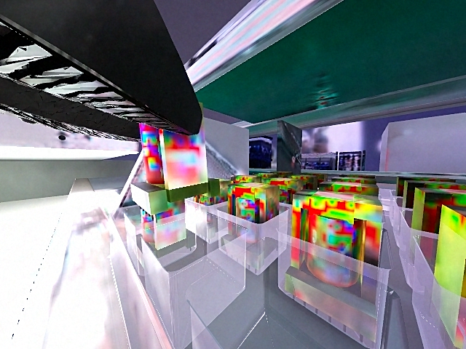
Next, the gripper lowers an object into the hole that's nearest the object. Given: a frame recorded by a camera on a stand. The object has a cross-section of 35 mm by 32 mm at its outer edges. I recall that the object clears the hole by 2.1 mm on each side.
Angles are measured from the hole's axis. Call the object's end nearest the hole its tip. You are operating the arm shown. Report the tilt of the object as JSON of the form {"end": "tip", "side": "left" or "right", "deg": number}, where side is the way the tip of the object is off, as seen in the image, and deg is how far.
{"end": "tip", "side": "right", "deg": 3}
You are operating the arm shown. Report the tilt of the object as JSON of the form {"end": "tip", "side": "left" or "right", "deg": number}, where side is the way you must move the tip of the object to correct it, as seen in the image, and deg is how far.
{"end": "tip", "side": "left", "deg": 3}
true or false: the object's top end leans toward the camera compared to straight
true
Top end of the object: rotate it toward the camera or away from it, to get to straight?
Away
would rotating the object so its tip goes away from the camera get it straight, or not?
no
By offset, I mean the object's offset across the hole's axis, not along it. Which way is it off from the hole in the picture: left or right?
Left
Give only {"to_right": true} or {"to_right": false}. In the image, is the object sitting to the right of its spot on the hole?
{"to_right": false}
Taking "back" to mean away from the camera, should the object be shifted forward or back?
forward
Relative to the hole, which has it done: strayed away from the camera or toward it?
away
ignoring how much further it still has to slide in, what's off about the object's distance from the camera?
it's too far
